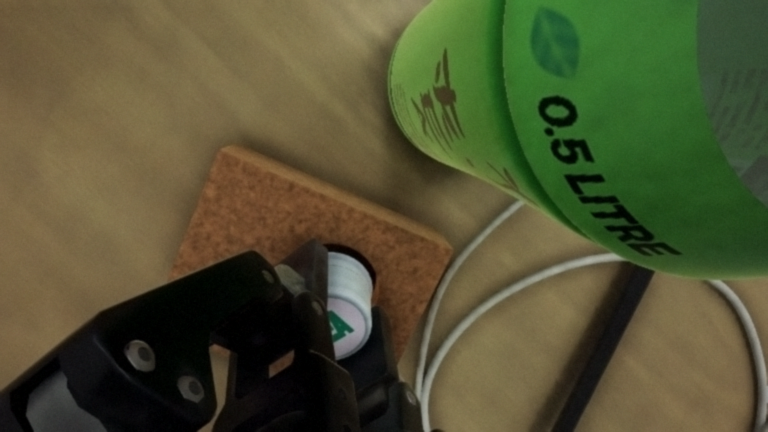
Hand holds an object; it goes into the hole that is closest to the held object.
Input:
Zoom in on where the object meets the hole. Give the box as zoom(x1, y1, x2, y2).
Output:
zoom(220, 220, 400, 400)
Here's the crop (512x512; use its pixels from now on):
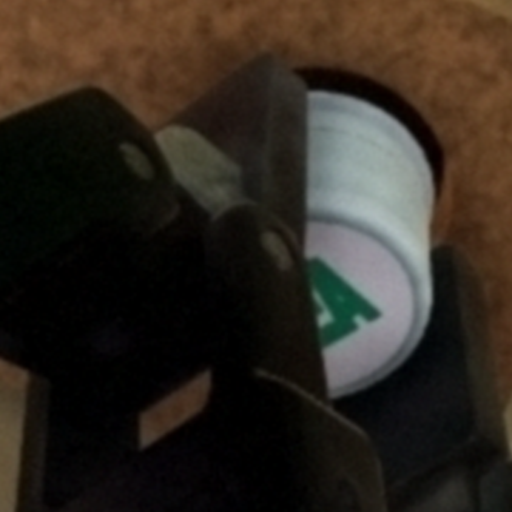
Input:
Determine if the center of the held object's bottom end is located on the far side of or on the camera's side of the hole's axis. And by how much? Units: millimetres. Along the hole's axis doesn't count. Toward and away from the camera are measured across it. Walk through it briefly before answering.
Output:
Leading end at (311, 197), hole at (313, 201)
Gap along the axis ≈ 4.1 mm
Pushed straight in, it lands at (312, 186)
Its miss has a component of 15.2 px towards the camera
Scale that way ≈ 6.89 px/mm
Offset = 15.2 / 6.89 = 2.2 mm
Answer: 2.2 mm to the camera's side
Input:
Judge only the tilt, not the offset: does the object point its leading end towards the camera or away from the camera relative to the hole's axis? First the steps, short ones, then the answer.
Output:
If it were straight, the object would be seen about 21° from end-on
It's seen about 34° from end-on
Its rear end leans 34 - 21 = 13° away from the camera, so its leading end points towards the camera
Answer: towards
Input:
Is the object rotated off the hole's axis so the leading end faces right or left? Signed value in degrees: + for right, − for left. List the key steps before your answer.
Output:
Leading end at (311, 197)
10 mm back along its center line: (310, 241)
If it were straight, that would be at (310, 225)
The difference has a component of 0.9 px right
At about 7.9 px/mm, that's 0.9 / 7.9 = 0.1 mm
Its rear end leans asin(0.1 / 10) = 1° that way, so its leading end points left
Answer: -1
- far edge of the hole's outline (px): (306, 329)
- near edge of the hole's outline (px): (319, 67)
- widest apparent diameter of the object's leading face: 246 px
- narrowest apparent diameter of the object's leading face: 204 px
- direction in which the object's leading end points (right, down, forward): [-0.08, -0.43, 0.90]
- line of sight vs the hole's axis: 21°
